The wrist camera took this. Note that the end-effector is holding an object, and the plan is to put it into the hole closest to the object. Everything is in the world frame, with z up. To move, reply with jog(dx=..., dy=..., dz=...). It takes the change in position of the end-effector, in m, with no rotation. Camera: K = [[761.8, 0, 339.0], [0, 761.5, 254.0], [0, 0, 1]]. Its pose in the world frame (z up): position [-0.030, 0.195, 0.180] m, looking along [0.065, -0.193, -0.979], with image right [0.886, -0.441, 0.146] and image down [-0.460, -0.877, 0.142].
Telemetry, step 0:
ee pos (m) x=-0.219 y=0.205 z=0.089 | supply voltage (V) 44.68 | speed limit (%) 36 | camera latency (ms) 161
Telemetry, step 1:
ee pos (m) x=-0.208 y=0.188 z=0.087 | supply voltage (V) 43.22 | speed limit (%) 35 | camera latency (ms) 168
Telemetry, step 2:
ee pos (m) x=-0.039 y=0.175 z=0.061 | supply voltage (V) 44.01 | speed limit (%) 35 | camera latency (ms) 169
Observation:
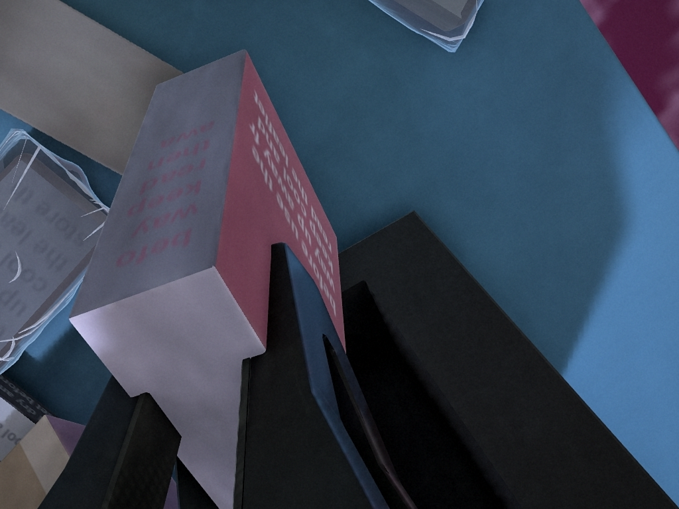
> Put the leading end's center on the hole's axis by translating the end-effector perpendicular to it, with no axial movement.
jog(dx=0.010, dy=0.001, dz=-0.001)
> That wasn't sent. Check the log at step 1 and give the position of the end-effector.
x=-0.208 y=0.188 z=0.087
